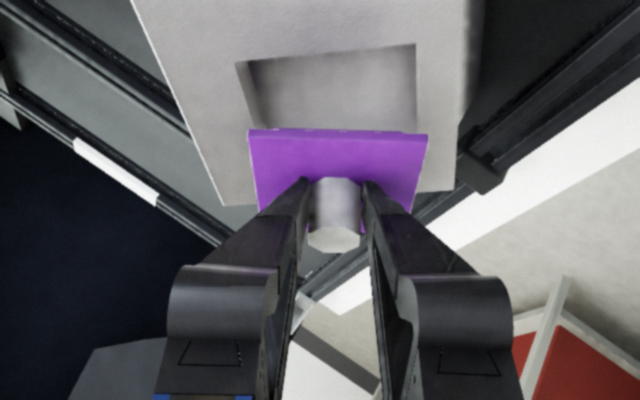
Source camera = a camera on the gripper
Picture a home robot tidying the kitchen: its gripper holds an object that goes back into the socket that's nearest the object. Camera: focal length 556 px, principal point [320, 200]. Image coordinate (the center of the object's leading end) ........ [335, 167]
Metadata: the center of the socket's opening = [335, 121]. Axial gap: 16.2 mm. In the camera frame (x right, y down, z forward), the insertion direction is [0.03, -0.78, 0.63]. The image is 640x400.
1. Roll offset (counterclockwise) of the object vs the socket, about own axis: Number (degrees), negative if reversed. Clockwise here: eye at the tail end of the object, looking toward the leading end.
-9
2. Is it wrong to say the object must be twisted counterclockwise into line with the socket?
No
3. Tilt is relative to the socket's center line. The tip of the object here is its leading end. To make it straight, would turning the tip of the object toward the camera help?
No
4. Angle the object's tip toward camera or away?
away
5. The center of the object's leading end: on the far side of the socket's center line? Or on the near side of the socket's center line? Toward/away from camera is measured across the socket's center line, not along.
Far side
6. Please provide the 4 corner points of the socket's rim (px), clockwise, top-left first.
[233, 62], [419, 42], [420, 170], [272, 181]
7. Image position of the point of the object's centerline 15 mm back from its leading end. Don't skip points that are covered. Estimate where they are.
[334, 205]
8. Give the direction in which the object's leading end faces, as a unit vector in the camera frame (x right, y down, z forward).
[0.03, -0.83, 0.55]
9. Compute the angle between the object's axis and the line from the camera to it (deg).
53
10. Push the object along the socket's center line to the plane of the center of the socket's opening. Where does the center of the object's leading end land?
[336, 132]
